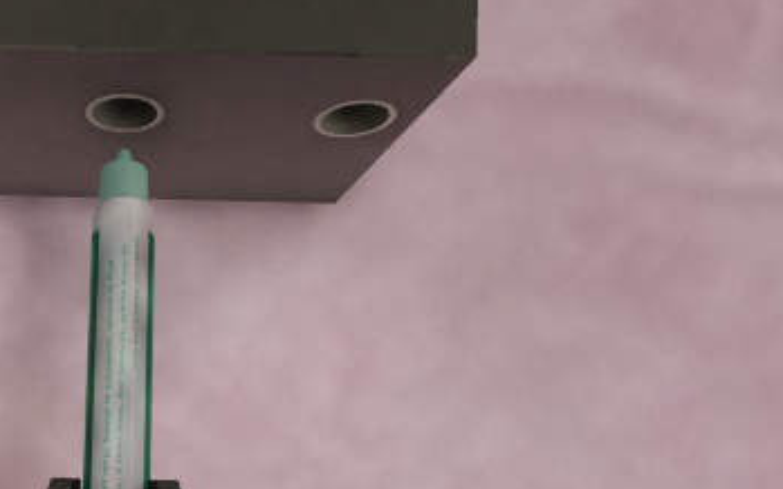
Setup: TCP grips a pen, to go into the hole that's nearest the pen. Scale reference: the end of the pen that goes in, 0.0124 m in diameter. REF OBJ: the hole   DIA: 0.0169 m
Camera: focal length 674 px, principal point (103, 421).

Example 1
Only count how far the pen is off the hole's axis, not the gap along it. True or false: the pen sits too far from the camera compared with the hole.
True

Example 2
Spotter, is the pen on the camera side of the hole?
No

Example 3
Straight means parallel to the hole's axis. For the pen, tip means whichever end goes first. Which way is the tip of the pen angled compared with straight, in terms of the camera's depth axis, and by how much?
Away from the camera, 13°

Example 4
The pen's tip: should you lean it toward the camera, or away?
toward

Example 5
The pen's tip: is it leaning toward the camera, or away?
away
